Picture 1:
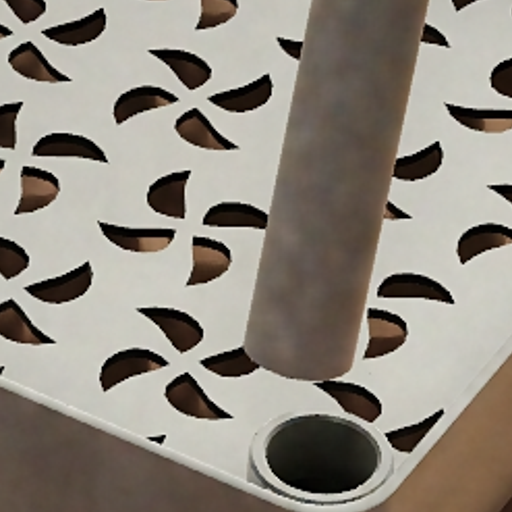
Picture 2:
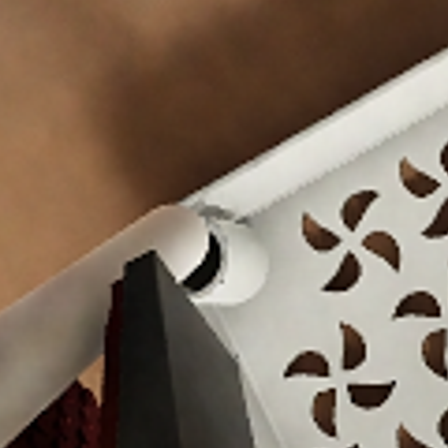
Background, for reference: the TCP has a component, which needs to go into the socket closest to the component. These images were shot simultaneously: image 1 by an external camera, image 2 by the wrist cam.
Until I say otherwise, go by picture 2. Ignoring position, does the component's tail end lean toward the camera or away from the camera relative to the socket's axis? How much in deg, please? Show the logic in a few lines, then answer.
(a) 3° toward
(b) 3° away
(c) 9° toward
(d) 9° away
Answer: Leading end at [174, 238]
50 mm back along its center line: [98, 298]
If it were straight, that would be at [52, 219]
The difference has a component of 52.6 px toward the camera
At about 6.54 px/mm, that's 52.6 / 6.54 = 8.0 mm
Its tail end leans asin(8.0 / 50) = 9° that way, so its leading end points away from the camera
Answer: c
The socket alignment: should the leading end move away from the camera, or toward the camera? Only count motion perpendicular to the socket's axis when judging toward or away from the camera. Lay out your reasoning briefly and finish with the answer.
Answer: Picture 2: leading end at [174, 238], socket at [187, 257]
Picture 1: leading end at [297, 355], socket at [321, 454]
Let g be the gap along the axis, d the offset away from picture 2's camera, and s the offset downward in picture 2
s ≈ -3.0 mm
In picture 2 it looks 2.7 mm out along the axis: 0.34 g + 0.94 d + 0.02 s = 2.7
In picture 1 it looks 10.4 mm out along the axis: 0.75 g - 0.58 d + 0.32 s = 10.4
Solving: g = 13.6 mm, d = -2.0 mm
Answer: away
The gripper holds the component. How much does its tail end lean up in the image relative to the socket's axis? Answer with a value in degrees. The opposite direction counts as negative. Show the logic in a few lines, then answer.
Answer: Leading end at [174, 238]
50 mm back along its center line: [98, 298]
If it were straight, that would be at [52, 219]
The difference has a component of 72.6 px down in the image
At about 7.17 px/mm, that's 72.6 / 7.17 = 10.1 mm
Its tail end leans asin(10.1 / 50) = 12° that way, so its leading end points up in the image
Answer: -12
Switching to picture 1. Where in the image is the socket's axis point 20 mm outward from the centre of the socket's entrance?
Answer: [334, 315]
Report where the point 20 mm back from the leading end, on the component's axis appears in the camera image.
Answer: [331, 191]
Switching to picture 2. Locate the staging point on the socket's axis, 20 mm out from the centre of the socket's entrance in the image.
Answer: [148, 252]
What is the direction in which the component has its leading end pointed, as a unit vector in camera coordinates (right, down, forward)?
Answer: [0.13, -0.06, 0.99]
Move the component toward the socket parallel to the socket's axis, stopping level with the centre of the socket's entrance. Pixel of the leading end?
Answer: [200, 242]
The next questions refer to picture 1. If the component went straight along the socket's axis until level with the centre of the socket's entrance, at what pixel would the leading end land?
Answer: [289, 449]
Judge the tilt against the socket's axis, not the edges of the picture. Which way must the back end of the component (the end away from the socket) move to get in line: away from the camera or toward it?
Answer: Toward it
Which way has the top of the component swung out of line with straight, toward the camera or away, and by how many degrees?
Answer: Away from the camera, 14°
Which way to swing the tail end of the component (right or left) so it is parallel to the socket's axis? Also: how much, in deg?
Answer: 6° left
